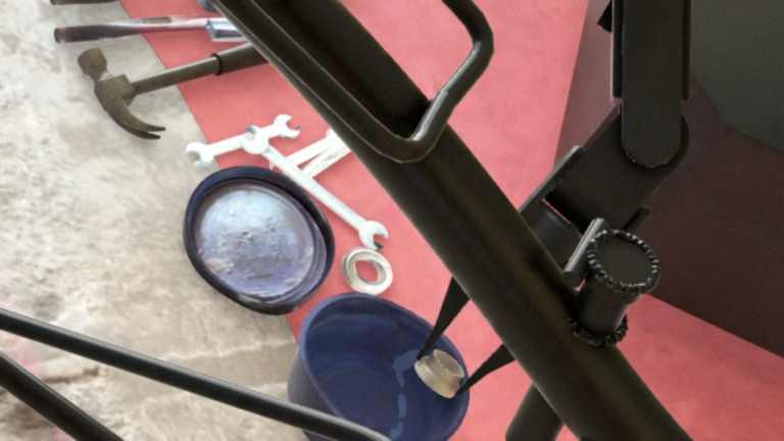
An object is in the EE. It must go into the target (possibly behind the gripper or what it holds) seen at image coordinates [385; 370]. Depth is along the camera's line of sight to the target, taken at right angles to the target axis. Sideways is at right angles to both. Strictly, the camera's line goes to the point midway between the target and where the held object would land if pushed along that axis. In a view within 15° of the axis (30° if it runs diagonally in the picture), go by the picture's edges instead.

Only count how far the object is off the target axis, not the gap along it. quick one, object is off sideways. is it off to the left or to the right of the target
to the right

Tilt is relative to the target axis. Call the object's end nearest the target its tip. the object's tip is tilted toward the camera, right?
yes

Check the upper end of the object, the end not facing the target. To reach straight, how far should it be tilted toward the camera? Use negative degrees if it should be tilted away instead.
30°

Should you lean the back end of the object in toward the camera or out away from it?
toward
